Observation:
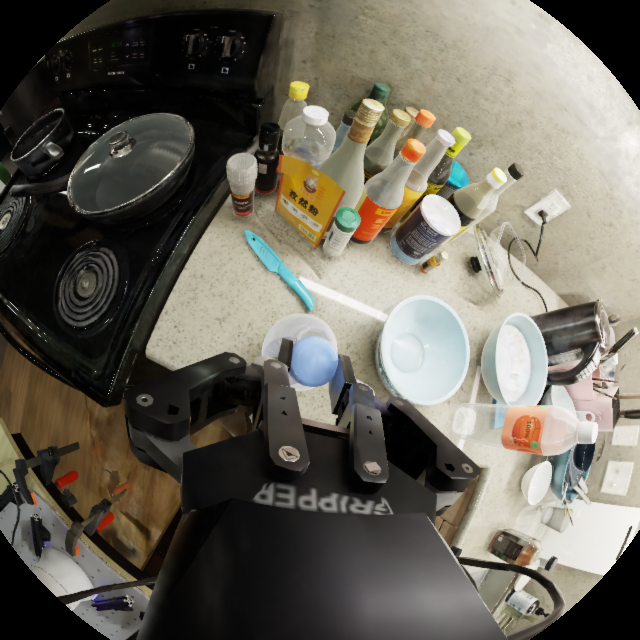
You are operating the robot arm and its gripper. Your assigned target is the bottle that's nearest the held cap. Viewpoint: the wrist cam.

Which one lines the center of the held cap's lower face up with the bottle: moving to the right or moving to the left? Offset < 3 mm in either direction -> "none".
right
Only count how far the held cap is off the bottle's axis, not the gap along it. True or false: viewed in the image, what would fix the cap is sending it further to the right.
True
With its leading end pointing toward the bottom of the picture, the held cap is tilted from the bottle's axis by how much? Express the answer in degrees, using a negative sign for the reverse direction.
-1
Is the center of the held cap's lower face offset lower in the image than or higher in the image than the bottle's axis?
lower
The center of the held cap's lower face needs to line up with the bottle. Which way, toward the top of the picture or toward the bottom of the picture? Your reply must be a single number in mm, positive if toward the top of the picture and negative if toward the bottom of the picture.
16
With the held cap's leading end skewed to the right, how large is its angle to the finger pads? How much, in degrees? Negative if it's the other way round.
0
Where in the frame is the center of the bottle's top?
[315, 342]
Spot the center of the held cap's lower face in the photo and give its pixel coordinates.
[310, 362]
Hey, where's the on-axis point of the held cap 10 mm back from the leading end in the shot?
[312, 361]
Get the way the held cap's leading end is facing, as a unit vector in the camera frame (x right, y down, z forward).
[-0.18, 0.19, 0.97]
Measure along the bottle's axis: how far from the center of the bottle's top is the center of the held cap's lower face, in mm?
Hard to tell from nearly end-on: probably 16 to 37 mm. A side view would help.
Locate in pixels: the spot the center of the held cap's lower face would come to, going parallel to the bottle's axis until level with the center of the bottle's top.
[305, 363]
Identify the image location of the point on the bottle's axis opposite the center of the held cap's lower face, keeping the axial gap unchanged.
[321, 338]
